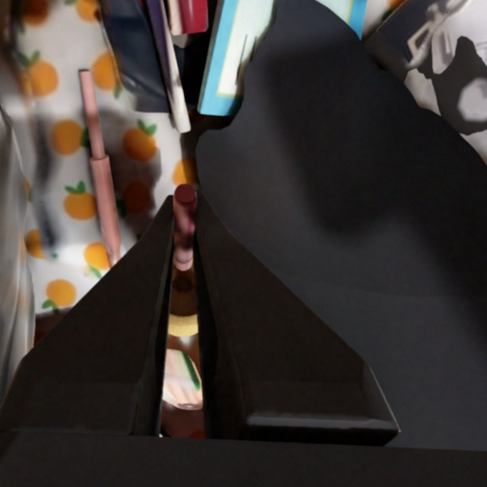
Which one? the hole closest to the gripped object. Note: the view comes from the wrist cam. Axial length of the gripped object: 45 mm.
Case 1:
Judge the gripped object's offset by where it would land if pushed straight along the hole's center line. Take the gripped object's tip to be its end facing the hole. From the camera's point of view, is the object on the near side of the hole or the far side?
The far side.
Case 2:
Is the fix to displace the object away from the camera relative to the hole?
No
